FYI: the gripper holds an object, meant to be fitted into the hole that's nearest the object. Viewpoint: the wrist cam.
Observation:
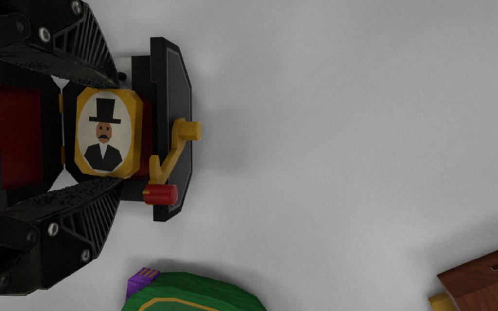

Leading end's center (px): (112, 132)
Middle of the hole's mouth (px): (120, 136)
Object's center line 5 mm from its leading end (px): (106, 132)
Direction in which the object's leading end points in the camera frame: [0.28, -0.06, 0.96]
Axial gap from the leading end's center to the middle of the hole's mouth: 8.2 mm
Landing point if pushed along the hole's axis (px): (120, 132)
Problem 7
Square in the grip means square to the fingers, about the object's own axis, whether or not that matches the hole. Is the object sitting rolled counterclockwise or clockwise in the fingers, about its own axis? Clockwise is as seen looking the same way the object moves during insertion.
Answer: Clockwise
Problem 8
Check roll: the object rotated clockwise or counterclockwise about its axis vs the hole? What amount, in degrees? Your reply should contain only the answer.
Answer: 5° clockwise
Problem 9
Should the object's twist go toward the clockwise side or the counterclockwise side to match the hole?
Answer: counterclockwise
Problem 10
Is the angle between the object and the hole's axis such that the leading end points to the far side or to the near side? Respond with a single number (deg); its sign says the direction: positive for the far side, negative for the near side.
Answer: -4
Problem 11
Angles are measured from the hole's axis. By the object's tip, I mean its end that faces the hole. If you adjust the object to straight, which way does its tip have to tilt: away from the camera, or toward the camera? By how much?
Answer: Away from the camera, 4 degrees
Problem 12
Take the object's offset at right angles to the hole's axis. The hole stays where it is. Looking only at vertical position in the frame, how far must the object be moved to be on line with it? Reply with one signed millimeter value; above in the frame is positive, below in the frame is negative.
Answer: -2.4 mm
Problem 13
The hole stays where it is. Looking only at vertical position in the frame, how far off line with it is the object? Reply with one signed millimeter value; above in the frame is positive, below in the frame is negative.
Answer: +2.4 mm
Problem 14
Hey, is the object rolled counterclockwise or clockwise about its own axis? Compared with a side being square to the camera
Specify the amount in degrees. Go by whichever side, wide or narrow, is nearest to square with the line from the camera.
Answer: 5° clockwise
